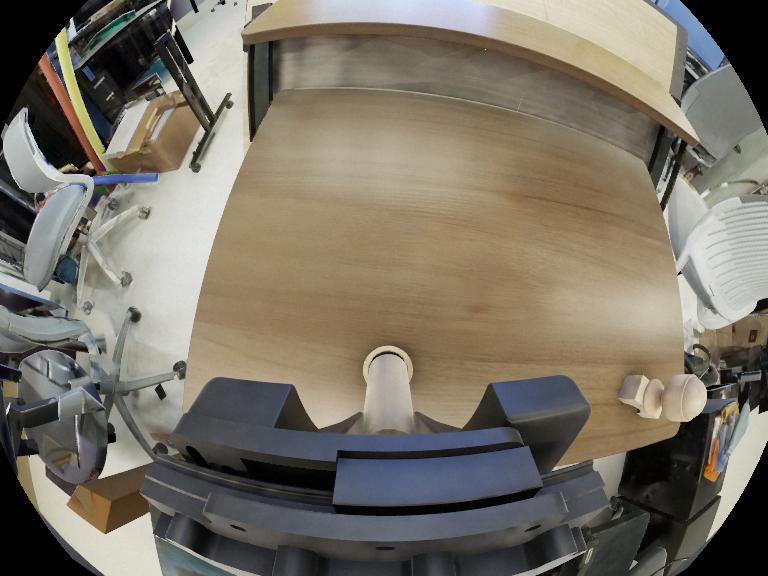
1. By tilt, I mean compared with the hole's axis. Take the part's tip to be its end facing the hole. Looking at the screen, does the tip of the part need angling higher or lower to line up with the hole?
Lower
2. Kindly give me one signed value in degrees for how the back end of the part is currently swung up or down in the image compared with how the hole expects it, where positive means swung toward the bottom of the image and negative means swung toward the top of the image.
+26°
